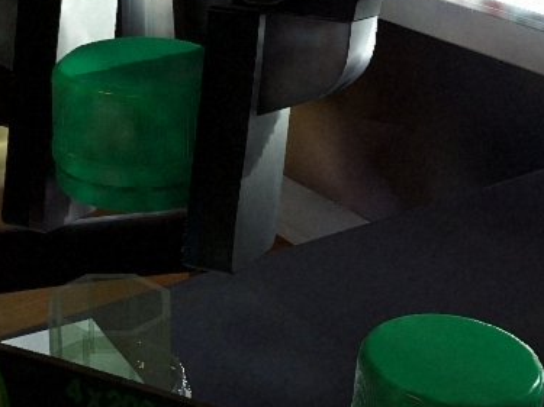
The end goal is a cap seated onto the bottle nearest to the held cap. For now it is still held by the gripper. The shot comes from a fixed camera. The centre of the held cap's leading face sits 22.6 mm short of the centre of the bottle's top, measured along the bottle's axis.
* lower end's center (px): (138, 175)
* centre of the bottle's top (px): (109, 303)
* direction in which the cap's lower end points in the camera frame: [0.04, 0.91, 0.42]
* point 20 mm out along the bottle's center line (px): (106, 190)
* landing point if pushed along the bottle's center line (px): (140, 304)
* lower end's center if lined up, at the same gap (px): (106, 175)
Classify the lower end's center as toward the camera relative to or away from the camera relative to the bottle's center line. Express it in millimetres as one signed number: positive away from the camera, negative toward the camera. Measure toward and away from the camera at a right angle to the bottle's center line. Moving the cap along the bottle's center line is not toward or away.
-1
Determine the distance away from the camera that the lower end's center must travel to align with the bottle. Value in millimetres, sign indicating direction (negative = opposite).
1
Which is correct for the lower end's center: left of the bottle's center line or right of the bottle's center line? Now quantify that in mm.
5 mm right
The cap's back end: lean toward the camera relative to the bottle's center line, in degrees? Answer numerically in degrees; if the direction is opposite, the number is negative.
1
